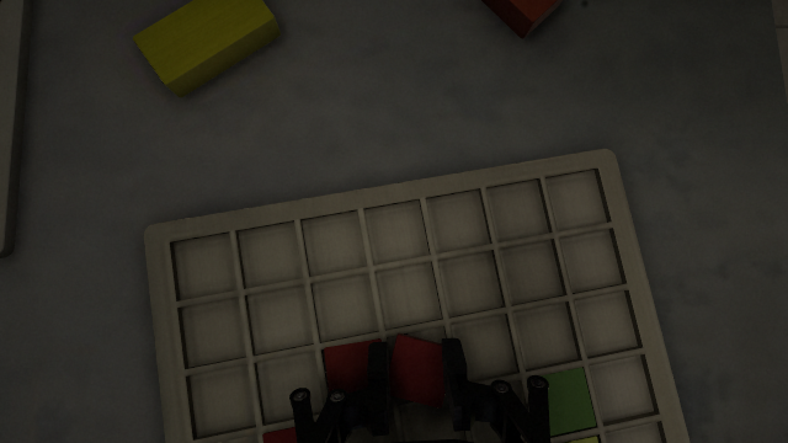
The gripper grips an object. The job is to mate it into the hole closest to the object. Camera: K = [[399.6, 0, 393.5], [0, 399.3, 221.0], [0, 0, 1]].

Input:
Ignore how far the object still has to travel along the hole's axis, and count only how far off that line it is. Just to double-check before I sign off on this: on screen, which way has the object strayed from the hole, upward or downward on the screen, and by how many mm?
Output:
Downward, 2.3 mm

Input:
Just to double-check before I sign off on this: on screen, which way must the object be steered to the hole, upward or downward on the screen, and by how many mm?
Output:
Upward, 2.3 mm

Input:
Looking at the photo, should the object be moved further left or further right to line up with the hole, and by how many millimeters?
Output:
Further right, 1.4 mm

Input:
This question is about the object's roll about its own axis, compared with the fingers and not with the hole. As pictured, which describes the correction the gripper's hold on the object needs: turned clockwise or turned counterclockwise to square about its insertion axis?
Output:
It needs to be turned counterclockwise.

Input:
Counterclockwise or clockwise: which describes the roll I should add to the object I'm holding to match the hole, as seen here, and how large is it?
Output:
Counterclockwise, 25°.

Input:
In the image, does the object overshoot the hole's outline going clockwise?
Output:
Yes.
